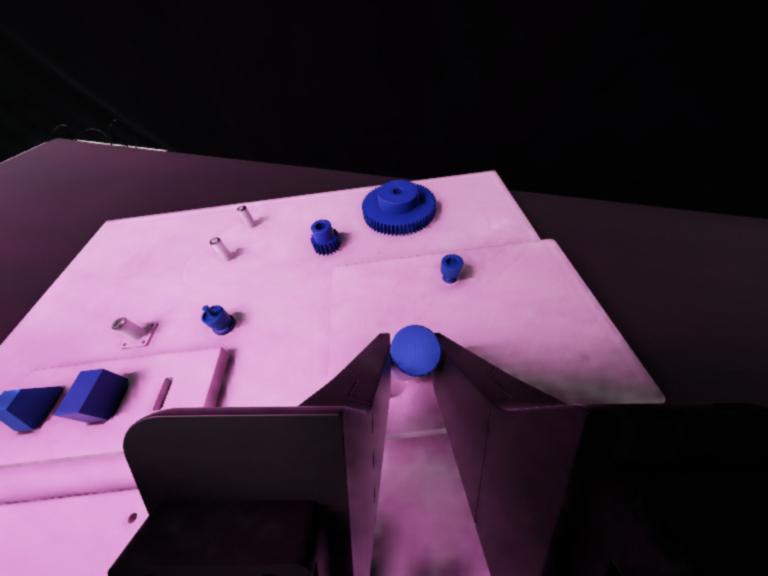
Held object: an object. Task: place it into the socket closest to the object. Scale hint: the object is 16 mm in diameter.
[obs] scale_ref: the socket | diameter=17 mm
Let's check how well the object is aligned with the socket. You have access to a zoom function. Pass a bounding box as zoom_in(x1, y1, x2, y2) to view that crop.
zoom_in(300, 250, 490, 440)
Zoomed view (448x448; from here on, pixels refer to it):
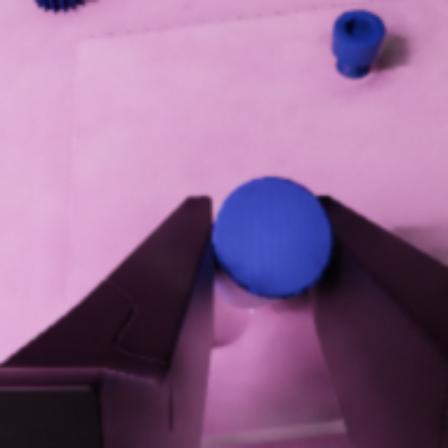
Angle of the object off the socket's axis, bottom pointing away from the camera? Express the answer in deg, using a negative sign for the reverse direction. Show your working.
Bottom at [247, 267]
30 mm back along its center line: [260, 251]
If it were straight, that would be at [242, 199]
The difference has a component of 49.9 px nearer to the camera
At about 5.64 px/mm, that's 49.9 / 5.64 = 8.8 mm
Its top leans asin(8.8 / 30) = 17° that way, so its bottom points further from the camera
Answer: 17
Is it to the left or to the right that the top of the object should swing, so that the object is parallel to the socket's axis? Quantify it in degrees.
3 deg left
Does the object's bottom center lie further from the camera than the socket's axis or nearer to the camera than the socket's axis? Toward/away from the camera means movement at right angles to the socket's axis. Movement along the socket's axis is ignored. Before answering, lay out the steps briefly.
Bottom at [247, 267], socket at [211, 304]
Gap along the axis ≈ 6.4 mm
Pushed straight in, it lands at [247, 279]
Its miss has a component of 20.6 px further from the camera
Scale that way ≈ 4.68 px/mm
Offset = 20.6 / 4.68 = 4.4 mm
Answer: Further
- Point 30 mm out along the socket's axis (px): [199, 246]
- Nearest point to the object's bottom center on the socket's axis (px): [209, 294]
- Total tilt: 17 deg
